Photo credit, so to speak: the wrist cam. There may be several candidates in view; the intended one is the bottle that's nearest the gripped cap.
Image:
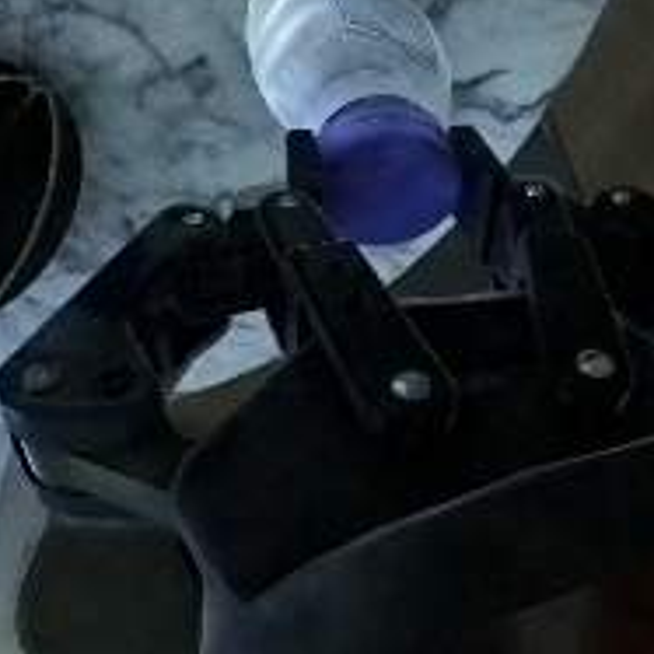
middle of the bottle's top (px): (377, 150)
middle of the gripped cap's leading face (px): (380, 159)
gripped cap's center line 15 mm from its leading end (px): (388, 199)
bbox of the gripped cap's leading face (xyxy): [306, 100, 450, 210]
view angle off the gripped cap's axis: 43 degrees
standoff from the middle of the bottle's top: 4 mm
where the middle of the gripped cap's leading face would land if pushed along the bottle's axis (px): (377, 150)
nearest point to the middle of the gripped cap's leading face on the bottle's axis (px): (380, 159)

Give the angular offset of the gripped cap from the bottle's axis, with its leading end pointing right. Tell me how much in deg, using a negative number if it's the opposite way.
+3
